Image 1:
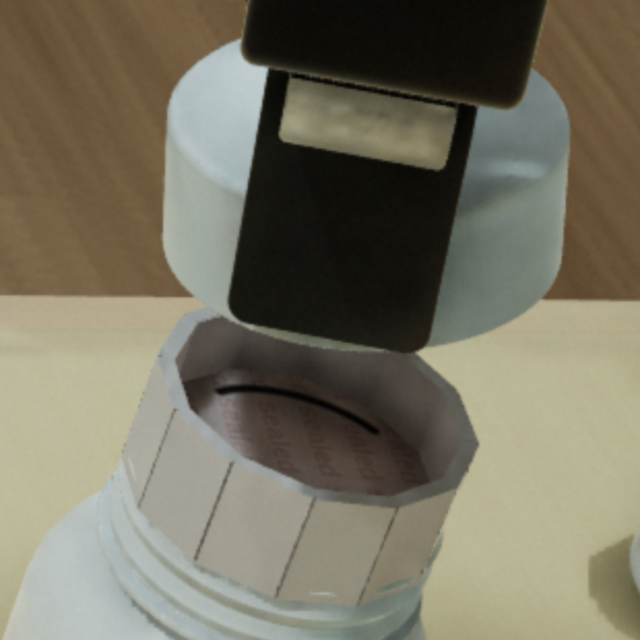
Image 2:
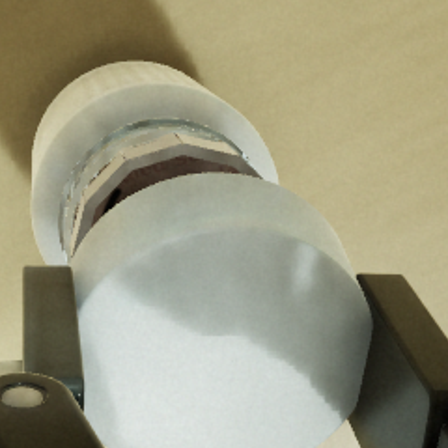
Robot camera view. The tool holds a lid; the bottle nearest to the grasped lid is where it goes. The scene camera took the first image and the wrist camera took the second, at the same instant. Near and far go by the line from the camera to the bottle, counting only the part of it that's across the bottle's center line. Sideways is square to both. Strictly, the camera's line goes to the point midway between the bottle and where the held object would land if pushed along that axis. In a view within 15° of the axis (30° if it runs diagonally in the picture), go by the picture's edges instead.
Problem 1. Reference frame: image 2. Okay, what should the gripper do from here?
Swing the lid's rear end 8 degrees right and 13 degrees to the near side, pivoting on its leading end. Shift the lid 2.0 mm to the near side. Then push it straight on.
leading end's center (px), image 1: (361, 244)
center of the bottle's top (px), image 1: (319, 399)
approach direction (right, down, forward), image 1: [-0.28, 0.78, 0.56]
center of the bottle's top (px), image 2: (183, 254)
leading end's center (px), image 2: (205, 301)
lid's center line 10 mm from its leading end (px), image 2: (214, 337)
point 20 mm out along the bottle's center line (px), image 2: (200, 285)
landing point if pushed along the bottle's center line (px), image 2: (186, 265)
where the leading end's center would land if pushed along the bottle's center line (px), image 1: (302, 397)
